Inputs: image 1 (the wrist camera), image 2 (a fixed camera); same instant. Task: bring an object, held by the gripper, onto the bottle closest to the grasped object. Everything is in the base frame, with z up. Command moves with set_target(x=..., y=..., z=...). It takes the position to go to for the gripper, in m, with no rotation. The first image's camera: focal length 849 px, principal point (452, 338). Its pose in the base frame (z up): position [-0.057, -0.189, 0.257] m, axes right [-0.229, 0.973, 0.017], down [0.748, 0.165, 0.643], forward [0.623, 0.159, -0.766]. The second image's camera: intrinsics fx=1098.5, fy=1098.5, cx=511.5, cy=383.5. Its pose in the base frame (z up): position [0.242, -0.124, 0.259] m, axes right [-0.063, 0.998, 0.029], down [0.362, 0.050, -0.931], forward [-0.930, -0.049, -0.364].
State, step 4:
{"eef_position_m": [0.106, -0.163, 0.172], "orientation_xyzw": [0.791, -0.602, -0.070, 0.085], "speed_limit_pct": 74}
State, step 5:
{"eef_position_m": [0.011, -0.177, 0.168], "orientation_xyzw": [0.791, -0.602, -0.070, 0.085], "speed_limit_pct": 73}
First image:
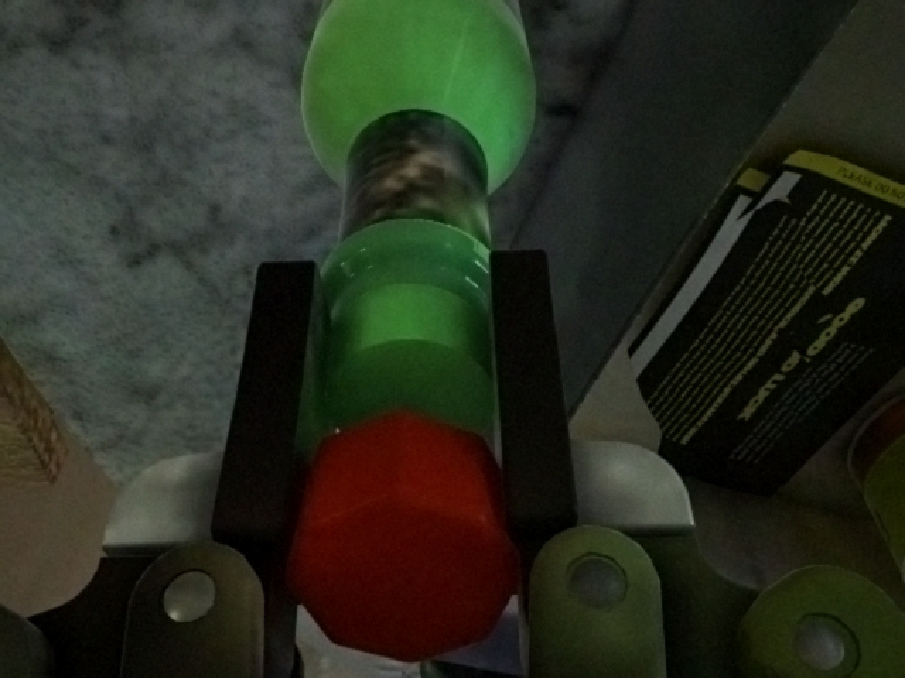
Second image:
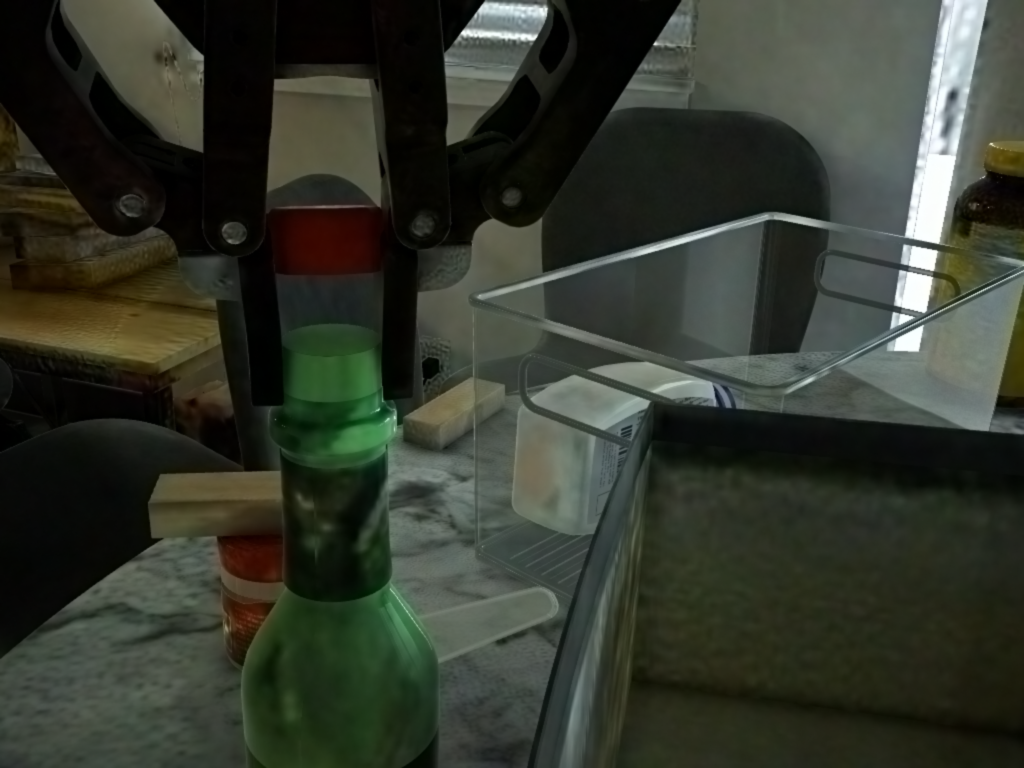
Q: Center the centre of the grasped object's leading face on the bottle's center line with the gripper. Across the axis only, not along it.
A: set_target(x=0.011, y=-0.177, z=0.168)

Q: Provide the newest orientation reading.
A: [0.791, -0.602, -0.070, 0.085]
